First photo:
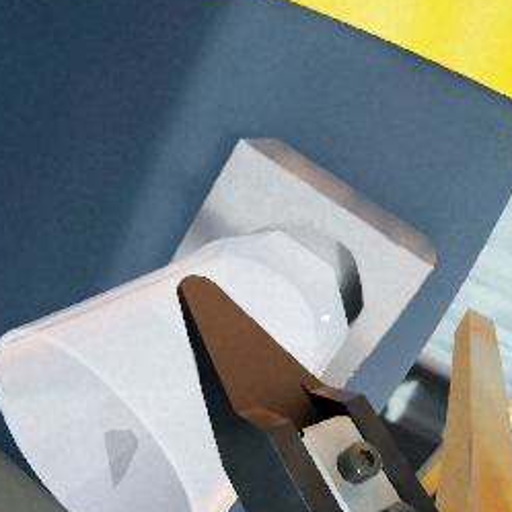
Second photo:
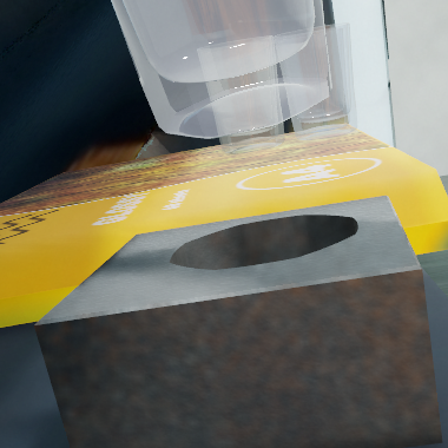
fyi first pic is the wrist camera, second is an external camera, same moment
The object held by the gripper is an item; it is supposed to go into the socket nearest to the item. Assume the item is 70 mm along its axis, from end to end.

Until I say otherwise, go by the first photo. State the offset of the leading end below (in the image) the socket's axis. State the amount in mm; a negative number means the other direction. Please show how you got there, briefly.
Leading end at (276, 301), socket at (292, 290)
Gap along the axis ≈ 30.1 mm
Pushed straight in, it lands at (308, 273)
Its miss has a component of 18.1 px up in the image
Scale that way ≈ 2.99 px/mm
Offset = 18.1 / 2.99 = 6.1 mm
So: -6.1
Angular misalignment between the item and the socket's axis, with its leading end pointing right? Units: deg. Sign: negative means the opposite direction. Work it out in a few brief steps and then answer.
Leading end at (276, 301)
50 mm back along its center line: (152, 403)
If it were straight, that would be at (184, 376)
The difference has a component of 38.1 px left
At about 4.72 px/mm, that's 38.1 / 4.72 = 8.1 mm
Its rear end leans asin(8.1 / 50) = 9° that way, so its leading end points right
So: 9
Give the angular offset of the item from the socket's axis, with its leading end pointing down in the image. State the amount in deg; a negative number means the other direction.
-10
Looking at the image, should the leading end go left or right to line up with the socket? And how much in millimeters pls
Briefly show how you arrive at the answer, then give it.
Leading end at (276, 301), socket at (292, 290)
Gap along the axis ≈ 30.1 mm
Pushed straight in, it lands at (308, 273)
Its miss has a component of 14.9 px right
Scale that way ≈ 3.03 px/mm
Offset = 14.9 / 3.03 = 4.9 mm
So: Left, 4.9 mm
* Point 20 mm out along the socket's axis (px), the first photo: (271, 309)
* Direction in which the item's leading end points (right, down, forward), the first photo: [0.54, -0.18, 0.82]
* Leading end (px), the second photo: (249, 108)
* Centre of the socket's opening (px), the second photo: (264, 239)
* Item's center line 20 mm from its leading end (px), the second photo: (226, 21)
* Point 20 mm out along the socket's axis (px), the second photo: (249, 155)
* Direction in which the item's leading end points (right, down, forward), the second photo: [0.22, 0.84, 0.50]
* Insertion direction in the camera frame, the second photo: [0.17, 0.94, 0.29]
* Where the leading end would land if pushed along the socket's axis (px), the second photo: (271, 231)
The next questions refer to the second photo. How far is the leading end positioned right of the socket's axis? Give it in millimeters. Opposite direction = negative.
2.0
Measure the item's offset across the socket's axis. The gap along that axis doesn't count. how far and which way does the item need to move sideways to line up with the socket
2.0 mm left
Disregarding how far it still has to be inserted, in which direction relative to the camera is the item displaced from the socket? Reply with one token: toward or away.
away
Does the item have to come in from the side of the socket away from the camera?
Yes
